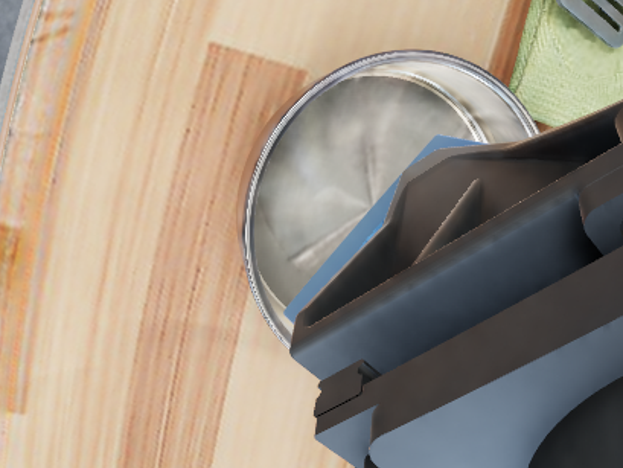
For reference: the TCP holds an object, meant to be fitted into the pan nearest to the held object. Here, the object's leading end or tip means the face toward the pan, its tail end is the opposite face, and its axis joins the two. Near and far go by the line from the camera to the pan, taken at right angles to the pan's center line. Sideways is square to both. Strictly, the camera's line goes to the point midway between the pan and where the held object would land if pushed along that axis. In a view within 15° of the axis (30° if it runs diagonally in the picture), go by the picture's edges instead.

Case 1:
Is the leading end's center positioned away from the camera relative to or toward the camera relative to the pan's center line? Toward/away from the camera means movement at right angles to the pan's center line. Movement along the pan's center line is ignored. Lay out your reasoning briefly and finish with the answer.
Leading end at (396, 257), pan at (414, 225)
Gap along the axis ≈ 17.5 mm
Pushed straight in, it lands at (370, 242)
Its miss has a component of 31.7 px toward the camera
Scale that way ≈ 3.18 px/mm
Offset = 31.7 / 3.18 = 10.0 mm
Final answer: toward

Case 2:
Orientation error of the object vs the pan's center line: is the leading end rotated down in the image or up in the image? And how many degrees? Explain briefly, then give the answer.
Leading end at (396, 257)
10 mm back along its center line: (414, 266)
If it were straight, that would be at (413, 266)
The difference has a component of 0.4 px up in the image
At about 4.06 px/mm, that's 0.4 / 4.06 = 0.1 mm
Its tail end leans asin(0.1 / 10) = 1° that way, so its leading end points down in the image
Final answer: down, 1 deg

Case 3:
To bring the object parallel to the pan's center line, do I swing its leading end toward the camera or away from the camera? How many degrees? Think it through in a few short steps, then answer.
If it were straight, the object would be seen about 28° from end-on
It's seen about 29° from end-on
Its tail end leans 29 - 28 = 1° away from the camera, so its leading end points toward the camera
Final answer: away, 1 deg

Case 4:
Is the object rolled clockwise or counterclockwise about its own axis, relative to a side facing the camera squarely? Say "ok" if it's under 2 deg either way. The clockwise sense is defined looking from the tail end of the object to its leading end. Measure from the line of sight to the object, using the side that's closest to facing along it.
clockwise
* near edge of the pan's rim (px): (271, 152)
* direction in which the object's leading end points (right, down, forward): [-0.56, -0.22, 0.80]
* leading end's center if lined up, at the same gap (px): (443, 238)
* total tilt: 1 deg
